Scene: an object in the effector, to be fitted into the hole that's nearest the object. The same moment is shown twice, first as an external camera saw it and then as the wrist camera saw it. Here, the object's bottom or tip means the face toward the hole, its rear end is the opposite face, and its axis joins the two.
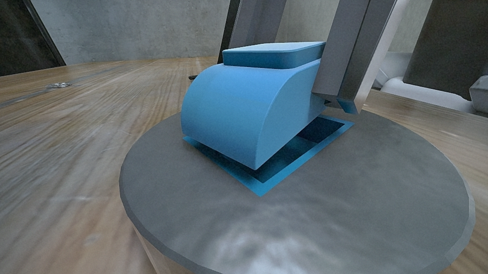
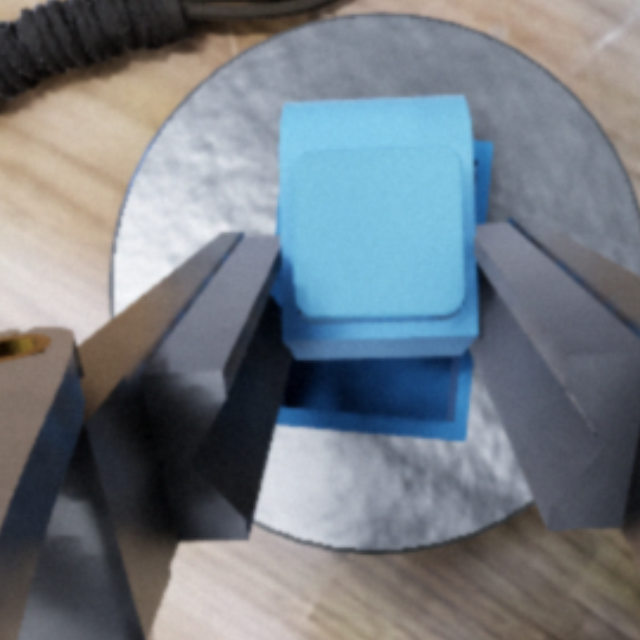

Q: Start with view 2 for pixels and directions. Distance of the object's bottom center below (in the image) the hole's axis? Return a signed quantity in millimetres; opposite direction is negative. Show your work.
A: Bottom at (375, 235), hole at (374, 284)
Gap along the axis ≈ 7.4 mm
Pushed straight in, it lands at (375, 246)
Its miss has a component of 38.2 px up in the image
Scale that way ≈ 4.92 px/mm
Offset = 38.2 / 4.92 = 7.8 mm
Final answer: -7.8

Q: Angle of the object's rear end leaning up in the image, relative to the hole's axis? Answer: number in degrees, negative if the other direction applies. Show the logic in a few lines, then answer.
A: Bottom at (375, 235)
20 mm back along its center line: (376, 190)
If it were straight, that would be at (376, 197)
The difference has a component of 7.5 px up in the image
At about 6.25 px/mm, that's 7.5 / 6.25 = 1.2 mm
Its rear end leans asin(1.2 / 20) = 3° that way, so its bottom points down in the image
Final answer: 3

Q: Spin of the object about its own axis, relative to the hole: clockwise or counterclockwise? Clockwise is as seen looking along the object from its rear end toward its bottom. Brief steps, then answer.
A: Across its bottom, its midline runs from (293, 237) to (458, 232)
Matched to the hole, that would run from (294, 229) to (458, 241)
So it's rolled about 6° counterclockwise
Final answer: counterclockwise

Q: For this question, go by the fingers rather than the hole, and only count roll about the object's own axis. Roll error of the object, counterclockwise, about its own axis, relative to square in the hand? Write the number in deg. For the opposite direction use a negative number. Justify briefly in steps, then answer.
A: Across its bottom, its midline runs from (293, 237) to (458, 232)
Square in the fingers, that would run from (293, 239) to (458, 230)
So it's rolled about 1° clockwise
Final answer: -1

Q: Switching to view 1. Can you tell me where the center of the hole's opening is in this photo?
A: (272, 130)

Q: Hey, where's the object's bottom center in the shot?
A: (261, 119)

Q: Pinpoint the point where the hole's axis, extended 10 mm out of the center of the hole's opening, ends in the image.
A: (274, 107)

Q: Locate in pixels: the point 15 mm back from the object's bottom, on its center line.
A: (260, 77)

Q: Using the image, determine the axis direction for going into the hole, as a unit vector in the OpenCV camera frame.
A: [0.03, 0.88, 0.47]

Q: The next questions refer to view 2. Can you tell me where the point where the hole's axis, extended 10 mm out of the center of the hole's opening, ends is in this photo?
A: (375, 272)

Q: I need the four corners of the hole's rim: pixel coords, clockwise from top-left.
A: (295, 147), (478, 160), (454, 422), (273, 406)

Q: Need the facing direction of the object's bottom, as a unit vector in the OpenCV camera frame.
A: [0.04, 0.05, 1.00]

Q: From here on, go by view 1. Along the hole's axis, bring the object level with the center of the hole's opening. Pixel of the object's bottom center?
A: (261, 136)
